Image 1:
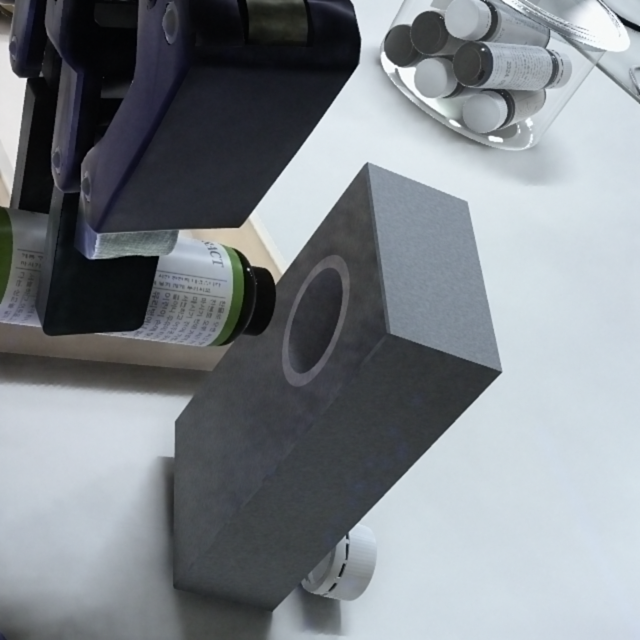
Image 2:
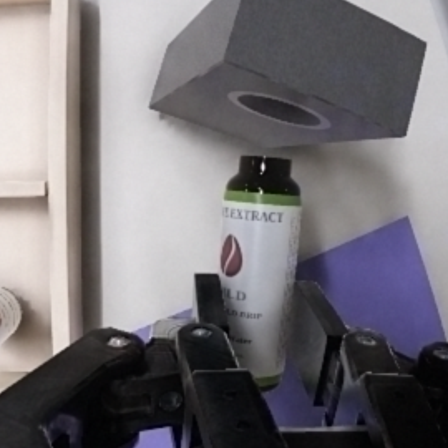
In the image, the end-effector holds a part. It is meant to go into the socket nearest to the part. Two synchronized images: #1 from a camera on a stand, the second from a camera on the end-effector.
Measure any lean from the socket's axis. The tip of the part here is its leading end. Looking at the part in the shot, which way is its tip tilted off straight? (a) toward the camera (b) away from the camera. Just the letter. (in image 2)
a

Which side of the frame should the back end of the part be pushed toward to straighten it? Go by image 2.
Left

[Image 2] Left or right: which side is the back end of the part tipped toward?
Right

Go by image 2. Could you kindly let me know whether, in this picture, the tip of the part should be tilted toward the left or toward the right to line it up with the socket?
The tip should be tilted toward the right.
